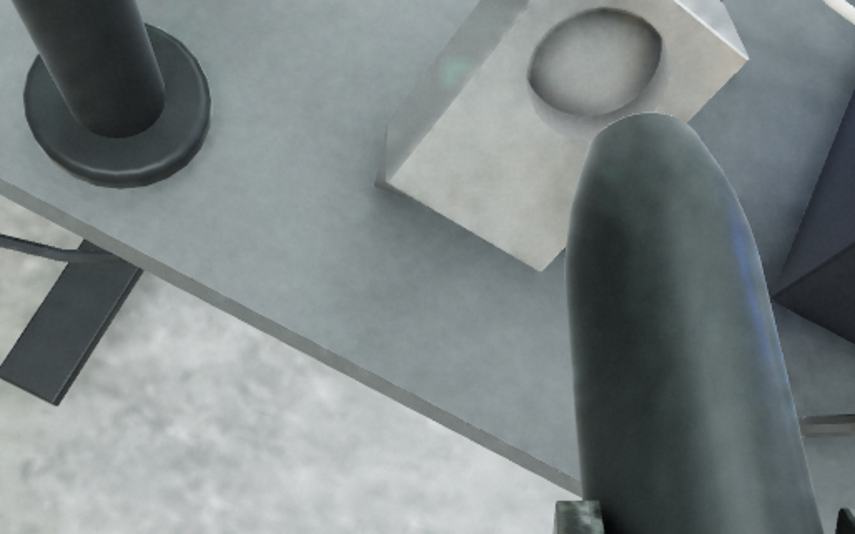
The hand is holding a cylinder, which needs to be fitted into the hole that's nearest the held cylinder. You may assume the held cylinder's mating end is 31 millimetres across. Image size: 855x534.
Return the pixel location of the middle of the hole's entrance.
(598, 77)

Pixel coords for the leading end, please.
(642, 153)

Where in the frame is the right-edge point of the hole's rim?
(668, 55)

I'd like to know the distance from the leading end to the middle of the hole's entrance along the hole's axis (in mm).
25.5 mm

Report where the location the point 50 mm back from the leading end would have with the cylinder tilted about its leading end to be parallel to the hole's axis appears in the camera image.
(684, 302)

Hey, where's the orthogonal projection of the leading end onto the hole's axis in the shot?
(613, 136)

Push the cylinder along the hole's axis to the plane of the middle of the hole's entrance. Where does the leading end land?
(625, 94)

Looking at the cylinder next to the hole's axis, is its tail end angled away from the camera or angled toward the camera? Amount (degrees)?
Away, 9°

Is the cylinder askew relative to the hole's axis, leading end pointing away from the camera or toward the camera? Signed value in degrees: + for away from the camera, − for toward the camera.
-9

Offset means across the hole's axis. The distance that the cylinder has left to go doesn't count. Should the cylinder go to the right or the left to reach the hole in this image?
The left

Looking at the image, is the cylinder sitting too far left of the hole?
No

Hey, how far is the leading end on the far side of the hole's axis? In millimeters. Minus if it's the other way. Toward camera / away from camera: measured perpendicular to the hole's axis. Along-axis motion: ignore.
6.3

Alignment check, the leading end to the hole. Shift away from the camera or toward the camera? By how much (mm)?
Toward, 6.3 mm

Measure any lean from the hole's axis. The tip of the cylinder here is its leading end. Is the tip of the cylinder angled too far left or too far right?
Too far right

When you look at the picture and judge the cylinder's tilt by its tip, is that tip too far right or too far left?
The tip is too far right.

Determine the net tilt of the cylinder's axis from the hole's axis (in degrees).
10°
